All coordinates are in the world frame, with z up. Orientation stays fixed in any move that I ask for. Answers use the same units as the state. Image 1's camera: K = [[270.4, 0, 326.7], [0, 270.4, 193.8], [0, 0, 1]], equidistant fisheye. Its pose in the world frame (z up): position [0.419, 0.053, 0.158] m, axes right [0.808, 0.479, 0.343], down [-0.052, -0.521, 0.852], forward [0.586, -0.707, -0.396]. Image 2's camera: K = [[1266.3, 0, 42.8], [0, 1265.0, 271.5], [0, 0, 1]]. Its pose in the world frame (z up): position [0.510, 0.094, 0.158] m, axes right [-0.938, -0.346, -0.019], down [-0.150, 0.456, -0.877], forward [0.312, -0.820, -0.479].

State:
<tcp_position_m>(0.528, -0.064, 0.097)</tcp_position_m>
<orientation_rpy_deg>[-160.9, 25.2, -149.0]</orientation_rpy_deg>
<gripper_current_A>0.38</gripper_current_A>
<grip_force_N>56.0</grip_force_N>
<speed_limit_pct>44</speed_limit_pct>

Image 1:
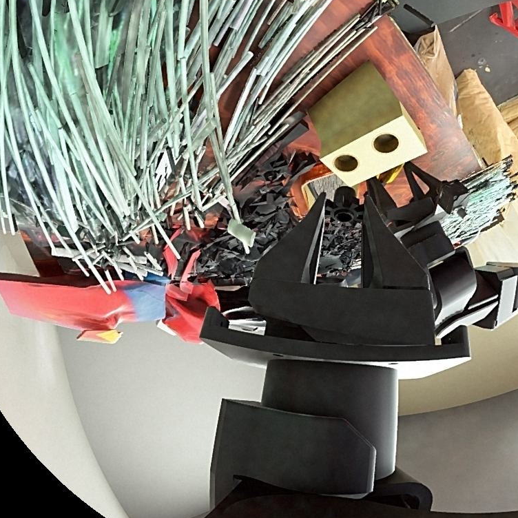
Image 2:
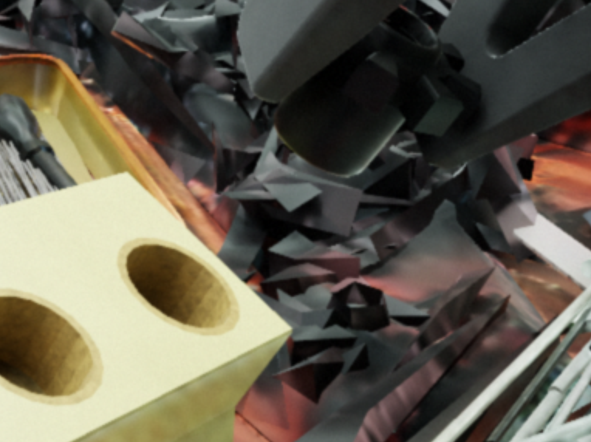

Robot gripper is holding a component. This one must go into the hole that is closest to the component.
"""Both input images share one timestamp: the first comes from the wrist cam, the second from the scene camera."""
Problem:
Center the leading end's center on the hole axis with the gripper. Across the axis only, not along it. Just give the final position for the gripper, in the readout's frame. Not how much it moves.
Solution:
(0.532, -0.071, 0.099)
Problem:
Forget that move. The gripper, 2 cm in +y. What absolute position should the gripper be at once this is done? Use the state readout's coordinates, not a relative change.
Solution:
(0.528, -0.044, 0.097)
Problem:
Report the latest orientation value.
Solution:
[-160.9, 25.2, -149.0]
